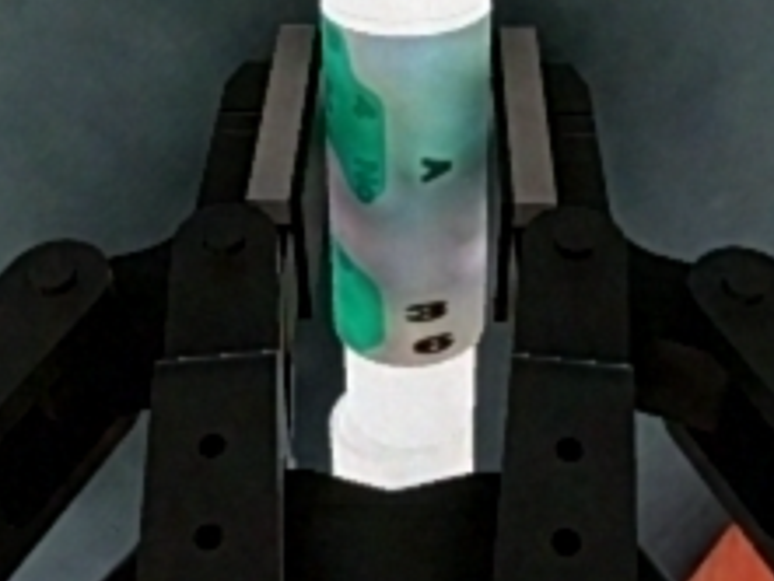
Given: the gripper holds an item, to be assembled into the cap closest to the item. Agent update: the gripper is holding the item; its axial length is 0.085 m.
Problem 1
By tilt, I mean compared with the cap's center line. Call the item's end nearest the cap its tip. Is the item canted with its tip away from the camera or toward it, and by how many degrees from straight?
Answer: Tip away from the camera, 4°
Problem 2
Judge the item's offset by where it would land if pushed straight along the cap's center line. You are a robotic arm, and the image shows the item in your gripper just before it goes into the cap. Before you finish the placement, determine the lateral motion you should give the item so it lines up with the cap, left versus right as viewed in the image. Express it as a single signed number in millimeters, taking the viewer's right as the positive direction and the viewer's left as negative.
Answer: -1.7 mm
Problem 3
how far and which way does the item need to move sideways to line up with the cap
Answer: 1.7 mm left
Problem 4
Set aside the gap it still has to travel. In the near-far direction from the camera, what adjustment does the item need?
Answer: Move it farther from the camera.
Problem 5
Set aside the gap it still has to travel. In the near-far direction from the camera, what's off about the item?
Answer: It's too near the camera.
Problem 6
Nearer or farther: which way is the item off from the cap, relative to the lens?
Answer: Nearer
